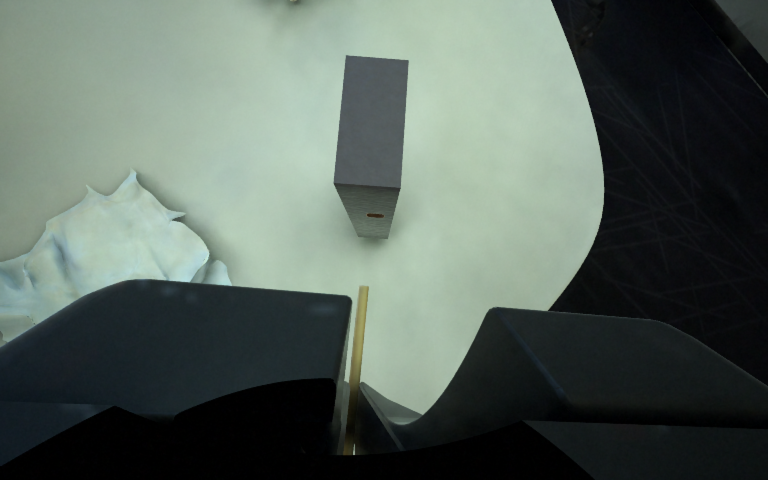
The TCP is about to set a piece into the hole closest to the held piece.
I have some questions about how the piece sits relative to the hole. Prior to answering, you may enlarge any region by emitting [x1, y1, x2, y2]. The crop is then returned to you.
[260, 180, 440, 360]
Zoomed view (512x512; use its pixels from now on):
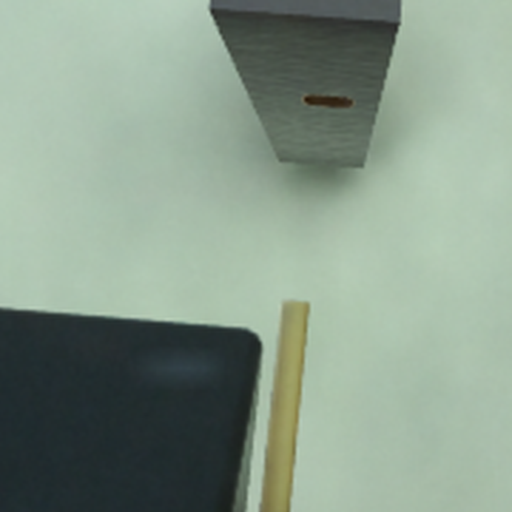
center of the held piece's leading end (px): [295, 300]
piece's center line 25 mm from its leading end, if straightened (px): [281, 477]
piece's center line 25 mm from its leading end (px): [278, 476]

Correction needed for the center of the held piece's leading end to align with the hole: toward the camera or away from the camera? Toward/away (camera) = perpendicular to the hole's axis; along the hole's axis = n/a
away

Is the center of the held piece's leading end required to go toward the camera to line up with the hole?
no
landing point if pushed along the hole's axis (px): [311, 95]
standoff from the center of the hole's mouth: 30.9 mm
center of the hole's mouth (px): [328, 101]
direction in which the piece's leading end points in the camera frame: [0.09, -0.99, 0.12]
